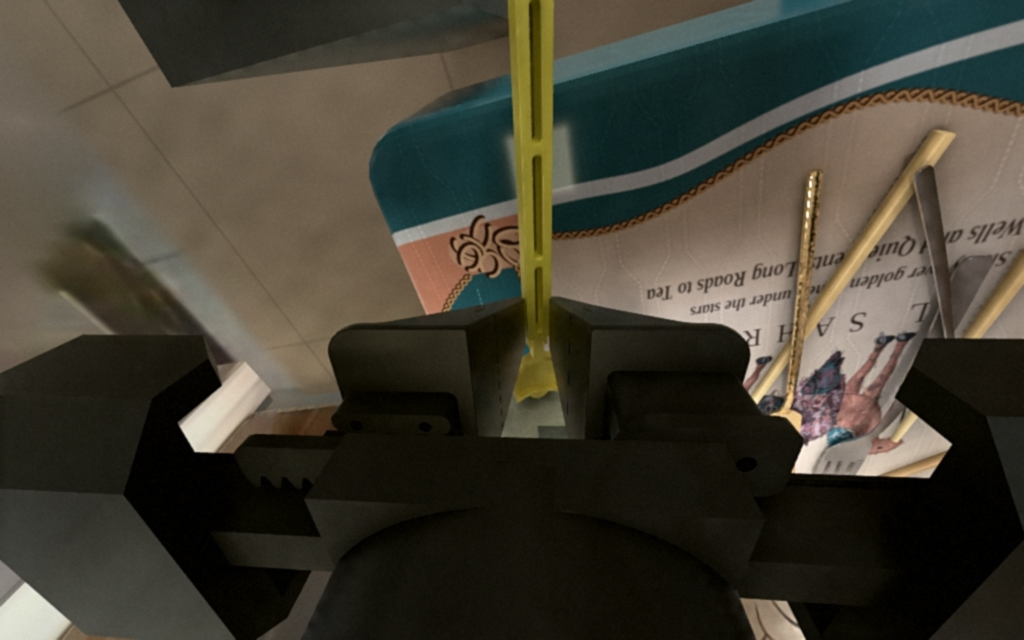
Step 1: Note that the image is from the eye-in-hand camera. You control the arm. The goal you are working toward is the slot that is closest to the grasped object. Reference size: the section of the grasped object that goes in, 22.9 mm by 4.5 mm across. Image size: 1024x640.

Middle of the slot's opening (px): (566, 432)
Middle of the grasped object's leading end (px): (537, 394)
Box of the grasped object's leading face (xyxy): [514, 384, 561, 403]
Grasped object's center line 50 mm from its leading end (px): (535, 301)
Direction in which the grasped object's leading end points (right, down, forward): [0.06, 0.80, 0.60]
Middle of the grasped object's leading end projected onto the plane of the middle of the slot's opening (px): (539, 406)
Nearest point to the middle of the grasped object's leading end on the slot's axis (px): (566, 419)

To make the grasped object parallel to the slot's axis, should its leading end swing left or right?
Right

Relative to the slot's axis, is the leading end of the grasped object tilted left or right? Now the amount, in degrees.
Left, 4.2°

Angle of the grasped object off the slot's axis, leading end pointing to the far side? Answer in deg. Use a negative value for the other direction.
1.3

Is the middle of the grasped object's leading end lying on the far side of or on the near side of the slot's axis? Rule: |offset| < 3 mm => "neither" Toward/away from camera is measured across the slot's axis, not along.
Far side

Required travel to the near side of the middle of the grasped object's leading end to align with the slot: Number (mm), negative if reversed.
15.4

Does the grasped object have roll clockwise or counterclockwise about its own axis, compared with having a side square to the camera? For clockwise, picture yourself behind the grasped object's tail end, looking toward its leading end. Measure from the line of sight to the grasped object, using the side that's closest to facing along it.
Counterclockwise

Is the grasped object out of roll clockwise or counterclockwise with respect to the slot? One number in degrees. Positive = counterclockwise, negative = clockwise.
22.9

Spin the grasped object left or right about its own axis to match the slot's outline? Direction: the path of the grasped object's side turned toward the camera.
Left

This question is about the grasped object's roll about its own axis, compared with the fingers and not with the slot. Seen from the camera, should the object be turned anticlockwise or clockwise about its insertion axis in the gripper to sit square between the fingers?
Clockwise

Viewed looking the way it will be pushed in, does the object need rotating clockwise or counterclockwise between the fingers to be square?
clockwise
